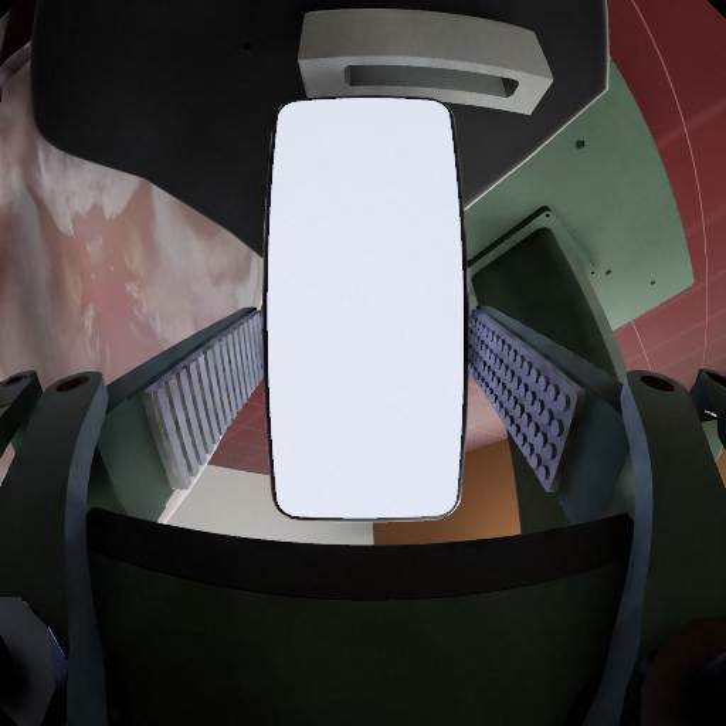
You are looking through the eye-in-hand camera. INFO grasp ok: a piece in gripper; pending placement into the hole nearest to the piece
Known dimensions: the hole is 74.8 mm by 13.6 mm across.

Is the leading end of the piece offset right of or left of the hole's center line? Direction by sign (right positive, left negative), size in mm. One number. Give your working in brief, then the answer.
Leading end at x=363, y=99, hole at x=433, y=78
Gap along the axis ≈ 14.8 mm
Pushed straight in, it lands at x=363, y=75
Its miss has a component of 70.2 px left
Scale that way ≈ 2.4 px/mm
Offset = 70.2 / 2.4 = 29.3 mm
Answer: -29.3

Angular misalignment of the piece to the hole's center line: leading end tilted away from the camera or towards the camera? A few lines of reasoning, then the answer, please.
Leading end at x=363, y=99
50 mm back along its center line: x=364, y=207
If it were straight, that would be at x=365, y=205
The difference has a component of 2.6 px away from the camera
At about 1.2 px/mm, that's 2.6 / 1.2 = 2.2 mm
Its tail end leans asin(2.2 / 50) = 3° that way, so its leading end points towards the camera
Answer: towards

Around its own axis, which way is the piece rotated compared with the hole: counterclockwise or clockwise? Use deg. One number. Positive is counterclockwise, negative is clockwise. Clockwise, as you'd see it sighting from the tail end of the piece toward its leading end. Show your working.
Across its leading end, its midline runs from x=288, y=103 to x=439, y=102
Matched to the hole, that would run from x=288, y=104 to x=439, y=102
So it's rolled about 0°
Answer: 0

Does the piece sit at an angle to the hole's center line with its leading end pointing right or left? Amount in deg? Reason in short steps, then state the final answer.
Leading end at x=363, y=99
50 mm back along its center line: x=364, y=207
If it were straight, that would be at x=365, y=205
The difference has a component of 1.2 px left
At about 2.87 px/mm, that's 1.2 / 2.87 = 0.4 mm
Its tail end leans asin(0.4 / 50) = 0° that way
Answer: 0°
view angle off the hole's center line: 45°
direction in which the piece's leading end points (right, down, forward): [-0.01, -1.00, -0.07]
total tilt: 3°
